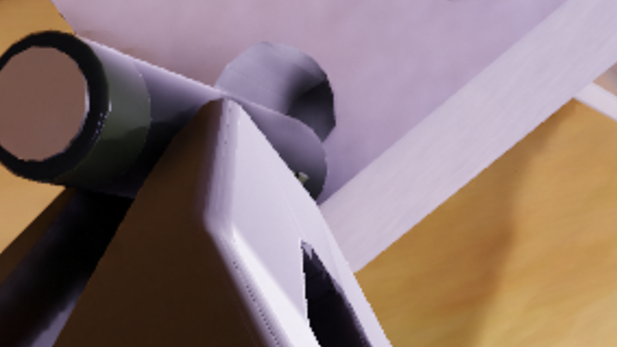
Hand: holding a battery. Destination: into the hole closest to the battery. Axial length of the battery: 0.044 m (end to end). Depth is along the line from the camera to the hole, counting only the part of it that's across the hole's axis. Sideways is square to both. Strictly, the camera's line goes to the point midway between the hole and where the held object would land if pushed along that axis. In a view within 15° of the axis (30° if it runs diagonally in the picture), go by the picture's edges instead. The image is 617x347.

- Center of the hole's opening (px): [272, 107]
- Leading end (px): [284, 171]
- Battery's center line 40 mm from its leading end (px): [66, 111]
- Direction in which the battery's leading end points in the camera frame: [0.42, 0.08, 0.90]
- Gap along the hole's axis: 1.6 mm
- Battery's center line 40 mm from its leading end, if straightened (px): [128, 119]
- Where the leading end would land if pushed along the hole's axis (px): [289, 172]
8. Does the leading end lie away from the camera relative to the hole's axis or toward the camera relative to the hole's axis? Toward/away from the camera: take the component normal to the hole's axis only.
Toward
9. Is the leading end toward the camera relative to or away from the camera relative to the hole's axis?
Toward
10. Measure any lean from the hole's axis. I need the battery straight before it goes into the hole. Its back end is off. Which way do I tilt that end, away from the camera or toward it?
Toward the camera.
